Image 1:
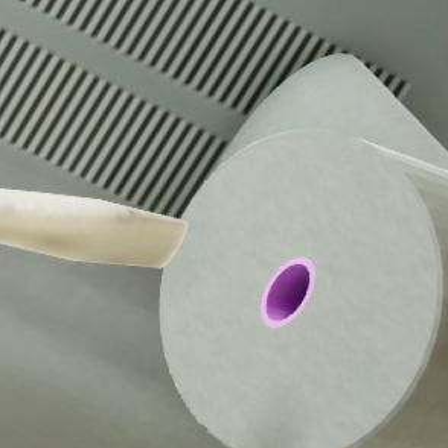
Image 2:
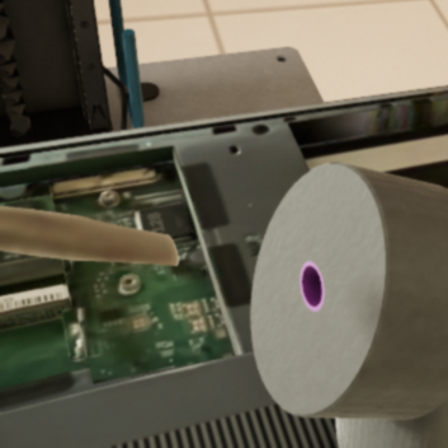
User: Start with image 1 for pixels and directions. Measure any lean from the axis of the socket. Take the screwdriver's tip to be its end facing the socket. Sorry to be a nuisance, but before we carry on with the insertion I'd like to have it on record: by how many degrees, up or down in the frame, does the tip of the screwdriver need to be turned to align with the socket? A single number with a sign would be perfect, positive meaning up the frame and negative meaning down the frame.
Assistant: -5°

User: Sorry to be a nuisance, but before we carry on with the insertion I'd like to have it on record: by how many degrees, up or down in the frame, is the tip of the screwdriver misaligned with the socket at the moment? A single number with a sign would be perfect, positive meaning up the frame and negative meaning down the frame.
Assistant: +5°

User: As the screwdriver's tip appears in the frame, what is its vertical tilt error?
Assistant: Tip tilted up

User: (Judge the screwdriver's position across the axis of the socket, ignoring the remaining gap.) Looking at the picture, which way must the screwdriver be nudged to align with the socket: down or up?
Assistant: Down

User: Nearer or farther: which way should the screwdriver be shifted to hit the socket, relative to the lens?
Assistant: Farther

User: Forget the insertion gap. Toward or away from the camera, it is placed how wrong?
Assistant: Too much toward the camera

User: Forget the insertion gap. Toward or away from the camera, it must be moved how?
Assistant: Away from the camera
